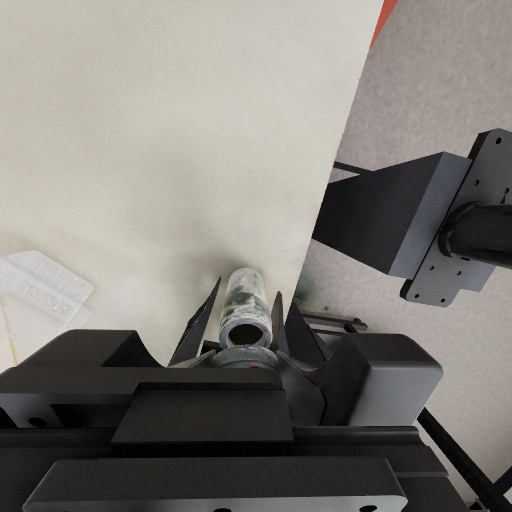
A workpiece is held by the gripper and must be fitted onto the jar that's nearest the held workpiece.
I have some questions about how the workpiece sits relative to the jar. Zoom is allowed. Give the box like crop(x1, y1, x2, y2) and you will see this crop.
crop(170, 270, 310, 410)
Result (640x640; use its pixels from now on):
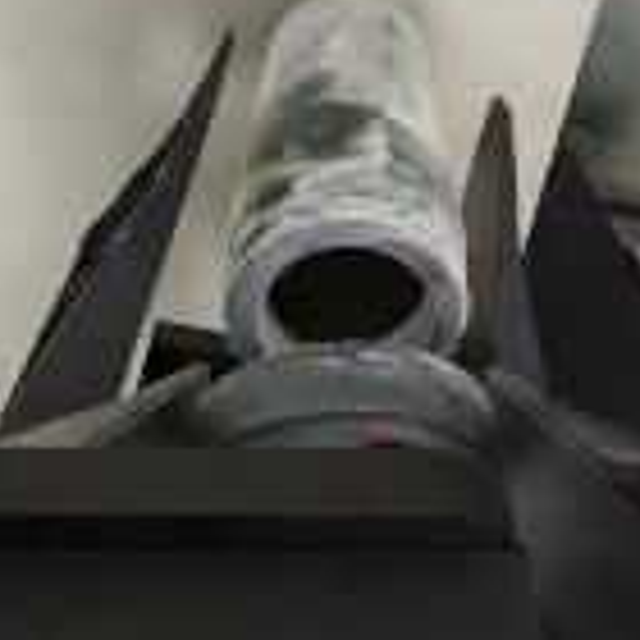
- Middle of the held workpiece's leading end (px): (342, 430)
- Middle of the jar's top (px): (346, 320)
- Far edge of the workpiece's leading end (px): (341, 505)
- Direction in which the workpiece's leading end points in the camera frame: [-0.06, -0.51, 0.86]
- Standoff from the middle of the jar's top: 15.0 mm
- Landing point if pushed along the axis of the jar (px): (342, 358)

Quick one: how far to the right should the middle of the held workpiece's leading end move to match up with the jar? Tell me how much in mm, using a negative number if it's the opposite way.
0.6

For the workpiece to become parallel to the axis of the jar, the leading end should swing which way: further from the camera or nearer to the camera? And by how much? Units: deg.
Further, 14°

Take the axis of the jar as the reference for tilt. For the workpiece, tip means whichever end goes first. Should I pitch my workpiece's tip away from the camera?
Yes.

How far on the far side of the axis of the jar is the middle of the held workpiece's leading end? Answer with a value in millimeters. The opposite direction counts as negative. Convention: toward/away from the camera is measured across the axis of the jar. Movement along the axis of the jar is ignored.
8.9

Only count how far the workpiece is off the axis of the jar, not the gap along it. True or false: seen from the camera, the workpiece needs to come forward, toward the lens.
True
